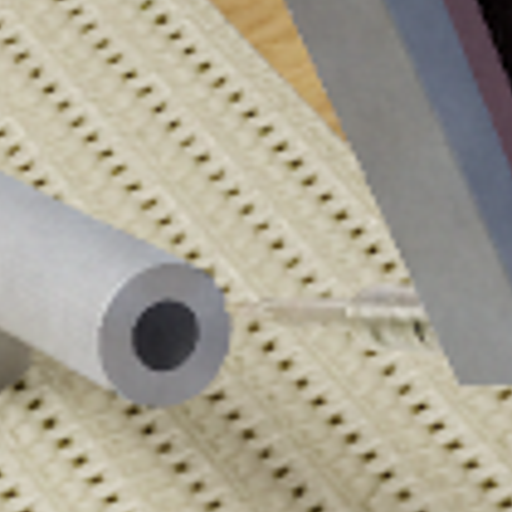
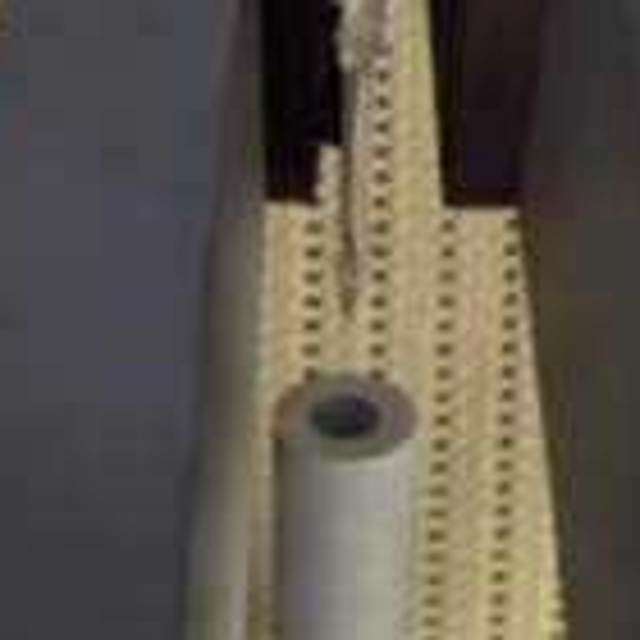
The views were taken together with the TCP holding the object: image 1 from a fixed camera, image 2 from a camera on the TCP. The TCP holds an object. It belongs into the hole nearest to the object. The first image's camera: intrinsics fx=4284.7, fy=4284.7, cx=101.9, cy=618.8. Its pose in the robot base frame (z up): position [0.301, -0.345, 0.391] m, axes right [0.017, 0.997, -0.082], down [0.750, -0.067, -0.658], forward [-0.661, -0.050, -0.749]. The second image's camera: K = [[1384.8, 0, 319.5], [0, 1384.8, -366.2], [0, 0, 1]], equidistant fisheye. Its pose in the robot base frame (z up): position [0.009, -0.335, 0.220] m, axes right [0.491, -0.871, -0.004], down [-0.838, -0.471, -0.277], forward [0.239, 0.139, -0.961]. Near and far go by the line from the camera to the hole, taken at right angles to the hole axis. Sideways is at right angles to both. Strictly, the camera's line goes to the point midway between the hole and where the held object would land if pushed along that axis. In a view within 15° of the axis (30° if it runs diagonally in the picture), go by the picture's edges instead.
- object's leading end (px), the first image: (227, 307)
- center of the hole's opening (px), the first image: (165, 335)
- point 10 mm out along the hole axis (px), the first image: (205, 356)
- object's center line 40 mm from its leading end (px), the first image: (381, 316)
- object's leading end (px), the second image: (347, 323)
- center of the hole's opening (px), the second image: (345, 416)
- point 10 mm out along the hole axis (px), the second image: (346, 350)
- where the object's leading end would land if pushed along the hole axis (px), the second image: (343, 464)
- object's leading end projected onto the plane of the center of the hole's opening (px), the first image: (146, 267)
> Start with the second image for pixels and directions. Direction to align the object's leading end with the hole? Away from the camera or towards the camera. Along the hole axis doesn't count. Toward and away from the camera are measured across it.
away
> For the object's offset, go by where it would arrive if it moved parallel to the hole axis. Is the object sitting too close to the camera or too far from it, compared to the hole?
Too close
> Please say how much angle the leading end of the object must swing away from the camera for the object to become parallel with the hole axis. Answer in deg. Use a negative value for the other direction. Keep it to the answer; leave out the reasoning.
-12
